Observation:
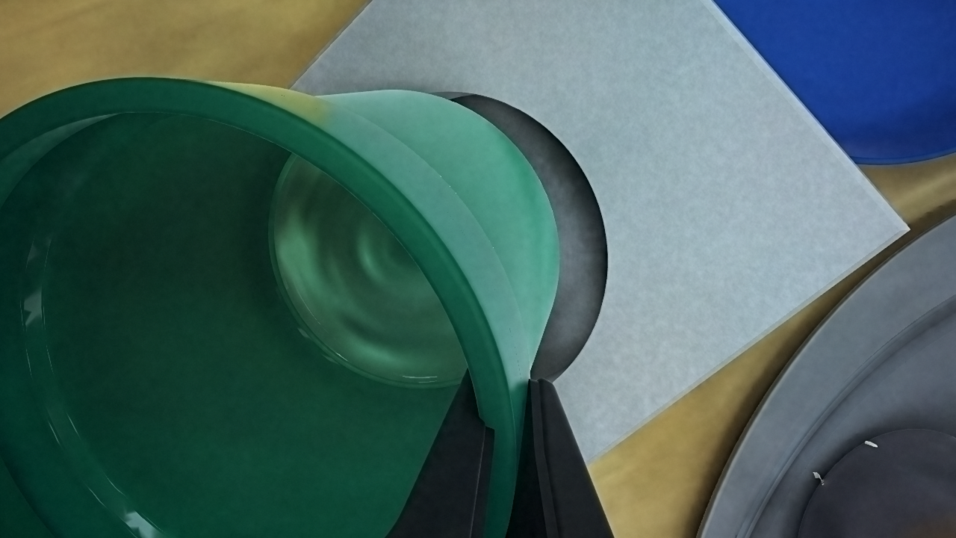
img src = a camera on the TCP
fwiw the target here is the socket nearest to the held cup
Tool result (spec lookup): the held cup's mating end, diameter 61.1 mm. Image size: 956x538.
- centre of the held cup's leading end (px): (409, 246)
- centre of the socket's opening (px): (447, 256)
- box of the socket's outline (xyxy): [304, 92, 606, 413]
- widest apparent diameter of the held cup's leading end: 299 px
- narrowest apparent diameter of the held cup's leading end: 273 px
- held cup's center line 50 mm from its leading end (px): (294, 334)
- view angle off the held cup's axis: 23.8°
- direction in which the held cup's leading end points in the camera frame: [0.26, -0.27, 0.93]
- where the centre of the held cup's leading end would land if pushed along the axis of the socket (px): (420, 243)
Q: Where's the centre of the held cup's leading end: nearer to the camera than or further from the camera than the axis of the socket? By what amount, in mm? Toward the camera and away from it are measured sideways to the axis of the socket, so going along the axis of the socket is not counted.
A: further, 5 mm
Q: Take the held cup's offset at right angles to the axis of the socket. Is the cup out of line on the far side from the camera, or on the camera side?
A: On the far side from the camera, 5 mm.
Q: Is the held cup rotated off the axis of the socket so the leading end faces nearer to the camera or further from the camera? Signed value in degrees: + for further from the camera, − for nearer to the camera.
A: +2.0
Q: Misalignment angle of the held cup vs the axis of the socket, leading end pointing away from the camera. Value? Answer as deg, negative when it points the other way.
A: +2.0
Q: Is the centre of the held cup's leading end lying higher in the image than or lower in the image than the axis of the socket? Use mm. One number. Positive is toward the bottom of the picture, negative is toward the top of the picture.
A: -4
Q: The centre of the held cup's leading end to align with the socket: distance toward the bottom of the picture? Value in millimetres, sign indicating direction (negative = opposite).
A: +4
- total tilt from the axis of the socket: 8.3°
